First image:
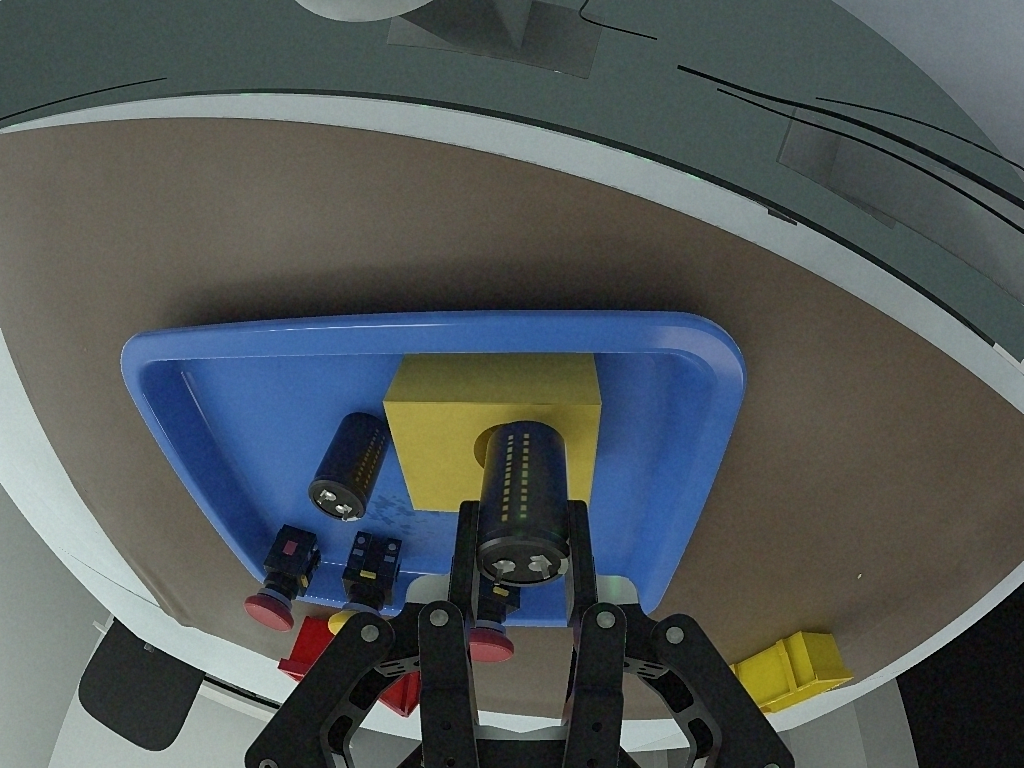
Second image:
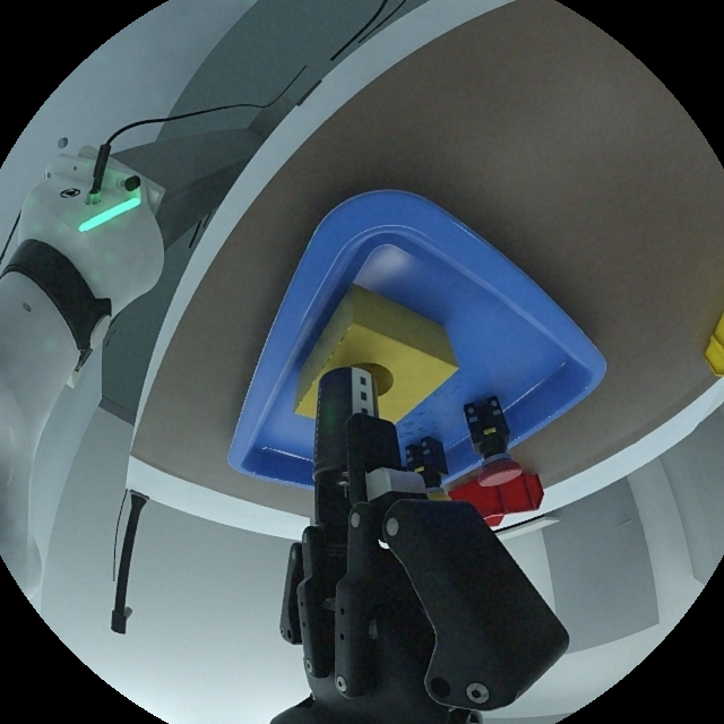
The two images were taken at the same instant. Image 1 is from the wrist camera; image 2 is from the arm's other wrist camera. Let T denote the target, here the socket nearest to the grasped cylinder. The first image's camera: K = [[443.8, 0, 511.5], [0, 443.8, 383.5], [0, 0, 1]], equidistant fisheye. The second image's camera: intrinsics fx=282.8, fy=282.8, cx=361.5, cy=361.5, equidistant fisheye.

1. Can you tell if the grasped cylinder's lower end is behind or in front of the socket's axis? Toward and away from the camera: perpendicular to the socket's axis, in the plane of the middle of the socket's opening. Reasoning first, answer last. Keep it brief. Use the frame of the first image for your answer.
The first image: leading end at (526, 448), socket at (512, 453)
The second image: leading end at (347, 385), socket at (364, 382)
Let g be the gap along the axis, d the offset away from the first image's camera, and s the offset to the right in the first image
s ≈ 5.5 mm
In the first image it looks -2.1 mm out along the axis: 0.71 g + 0.71 d - 0.01 s = -2.1
In the second image it looks -9.1 mm across the axis (right is positive): 0.82 d + 0.58 s = -9.1
Solving: g = 12.1 mm, d = -15.0 mm
Final answer: in front
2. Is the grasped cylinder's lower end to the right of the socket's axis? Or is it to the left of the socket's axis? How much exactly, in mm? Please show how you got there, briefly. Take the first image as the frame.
Leading end at (526, 448), socket at (512, 453)
Gap along the axis ≈ 12.3 mm
Pushed straight in, it lands at (527, 427)
Its miss has a component of 13.1 px to the right
Scale that way ≈ 2.4 px/mm
Offset = 13.1 / 2.4 = 5.5 mm
Final answer: right, 5.5 mm
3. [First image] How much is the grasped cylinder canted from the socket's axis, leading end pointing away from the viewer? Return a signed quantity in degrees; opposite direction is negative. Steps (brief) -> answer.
If it were straight, the grasped cylinder would be seen about 44° from end-on
It's seen about 44° from end-on
Its back end leans 44 - 44 = 0°
Final answer: 0
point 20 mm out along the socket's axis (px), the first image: (510, 488)
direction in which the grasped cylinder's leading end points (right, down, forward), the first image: [0.05, -0.59, 0.81]
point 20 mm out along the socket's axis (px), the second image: (366, 410)
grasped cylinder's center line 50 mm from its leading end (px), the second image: (348, 475)
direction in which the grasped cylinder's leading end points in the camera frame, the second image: [-0.03, -0.72, 0.69]
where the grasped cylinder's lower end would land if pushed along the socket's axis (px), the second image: (347, 367)
